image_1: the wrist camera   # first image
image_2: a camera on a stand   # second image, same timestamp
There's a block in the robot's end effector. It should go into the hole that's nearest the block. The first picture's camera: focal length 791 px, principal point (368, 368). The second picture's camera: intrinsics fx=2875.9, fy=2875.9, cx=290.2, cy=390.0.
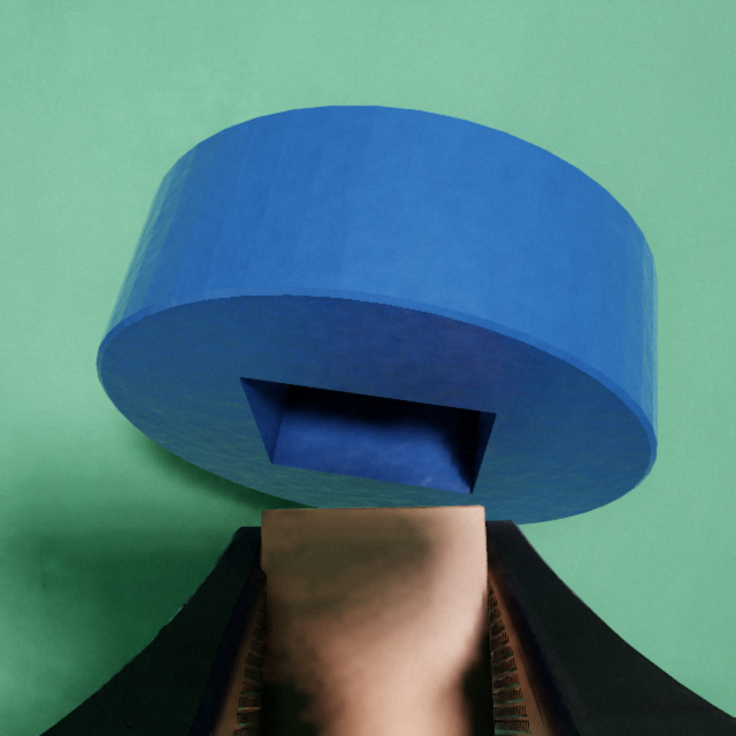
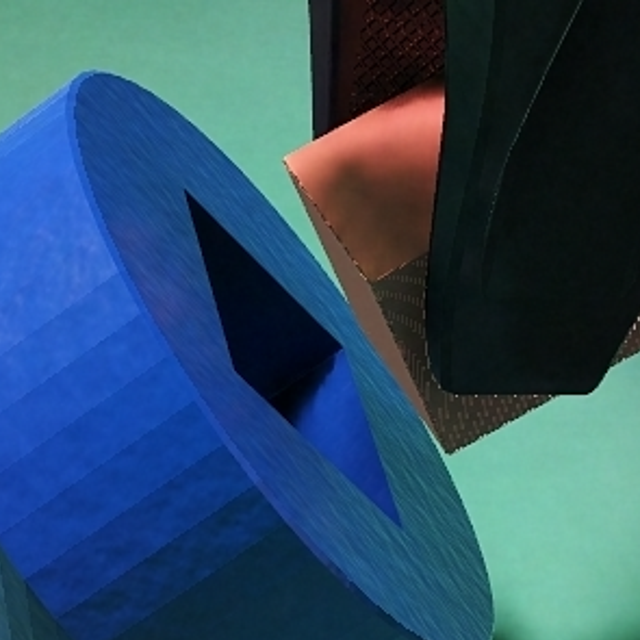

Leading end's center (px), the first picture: (375, 510)
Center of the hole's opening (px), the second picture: (292, 358)
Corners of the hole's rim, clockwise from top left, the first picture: (238, 376), (496, 413), (472, 494), (271, 463)

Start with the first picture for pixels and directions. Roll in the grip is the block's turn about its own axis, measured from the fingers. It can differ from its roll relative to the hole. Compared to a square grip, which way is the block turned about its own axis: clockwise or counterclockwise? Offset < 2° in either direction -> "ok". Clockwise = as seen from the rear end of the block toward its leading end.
ok
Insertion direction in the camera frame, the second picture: [-0.80, 0.55, 0.26]
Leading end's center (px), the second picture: (363, 306)
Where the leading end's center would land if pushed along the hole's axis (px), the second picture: (296, 352)
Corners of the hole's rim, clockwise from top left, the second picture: (183, 186), (343, 347), (404, 532), (234, 370)

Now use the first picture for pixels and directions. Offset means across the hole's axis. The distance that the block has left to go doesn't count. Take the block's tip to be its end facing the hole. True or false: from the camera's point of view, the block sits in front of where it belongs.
False
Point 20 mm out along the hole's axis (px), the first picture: (346, 566)
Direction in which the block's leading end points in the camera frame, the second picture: [-0.88, 0.48, -0.05]
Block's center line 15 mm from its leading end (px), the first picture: (377, 610)

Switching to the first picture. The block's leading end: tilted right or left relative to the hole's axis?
Left
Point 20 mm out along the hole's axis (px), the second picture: (424, 267)
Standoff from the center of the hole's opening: 10.3 mm
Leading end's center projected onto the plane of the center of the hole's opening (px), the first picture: (385, 448)
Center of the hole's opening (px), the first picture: (368, 442)

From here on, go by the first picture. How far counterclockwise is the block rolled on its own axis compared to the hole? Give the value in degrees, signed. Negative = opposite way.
0

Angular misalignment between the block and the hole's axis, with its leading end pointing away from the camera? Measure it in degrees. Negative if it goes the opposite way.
-15

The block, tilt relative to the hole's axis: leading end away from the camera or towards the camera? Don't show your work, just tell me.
Towards

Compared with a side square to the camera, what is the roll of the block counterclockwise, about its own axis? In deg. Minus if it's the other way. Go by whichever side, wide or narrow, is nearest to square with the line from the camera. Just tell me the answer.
2
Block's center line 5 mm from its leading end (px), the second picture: (399, 287)
